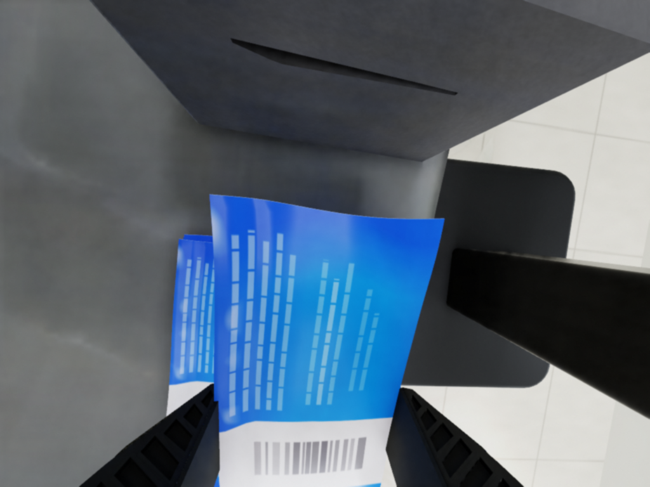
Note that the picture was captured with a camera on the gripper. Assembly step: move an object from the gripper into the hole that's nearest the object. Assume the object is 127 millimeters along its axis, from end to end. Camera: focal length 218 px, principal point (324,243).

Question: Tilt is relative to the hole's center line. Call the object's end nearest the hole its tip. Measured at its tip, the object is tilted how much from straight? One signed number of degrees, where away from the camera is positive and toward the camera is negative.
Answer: -11°

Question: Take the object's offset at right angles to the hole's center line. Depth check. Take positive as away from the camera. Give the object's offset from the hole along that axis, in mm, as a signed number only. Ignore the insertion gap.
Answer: -4.9

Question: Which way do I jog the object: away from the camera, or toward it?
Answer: away
